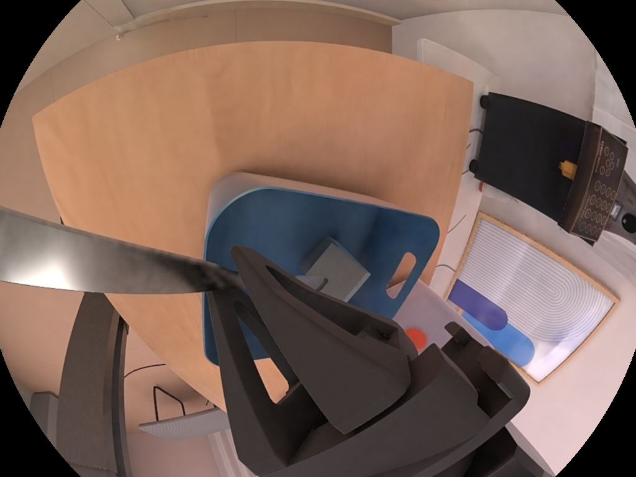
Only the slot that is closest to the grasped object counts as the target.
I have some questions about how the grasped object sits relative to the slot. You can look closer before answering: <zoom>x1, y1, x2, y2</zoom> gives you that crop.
<zoom>270, 220, 370, 320</zoom>
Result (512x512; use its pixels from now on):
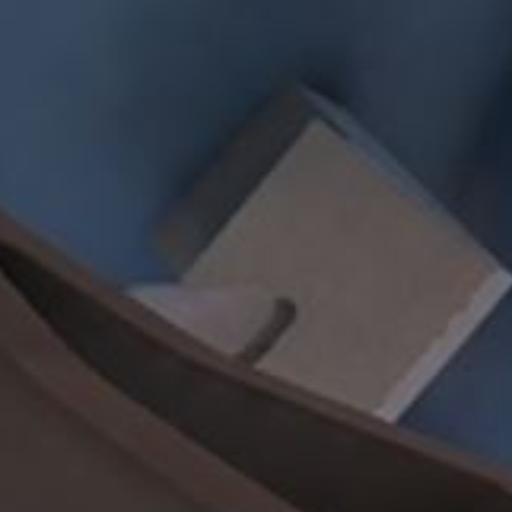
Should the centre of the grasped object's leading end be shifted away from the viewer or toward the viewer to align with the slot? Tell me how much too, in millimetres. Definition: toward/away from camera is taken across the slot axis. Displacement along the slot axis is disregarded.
Away, 8.2 mm
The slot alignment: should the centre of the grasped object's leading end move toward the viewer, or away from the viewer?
Away
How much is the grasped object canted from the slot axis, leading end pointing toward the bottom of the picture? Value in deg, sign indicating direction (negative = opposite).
-1
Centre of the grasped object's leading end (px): (253, 324)
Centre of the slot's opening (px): (264, 331)
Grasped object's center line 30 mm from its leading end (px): (187, 323)
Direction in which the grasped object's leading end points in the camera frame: [0.32, 0.19, 0.93]
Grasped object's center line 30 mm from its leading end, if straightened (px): (191, 321)
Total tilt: 1°
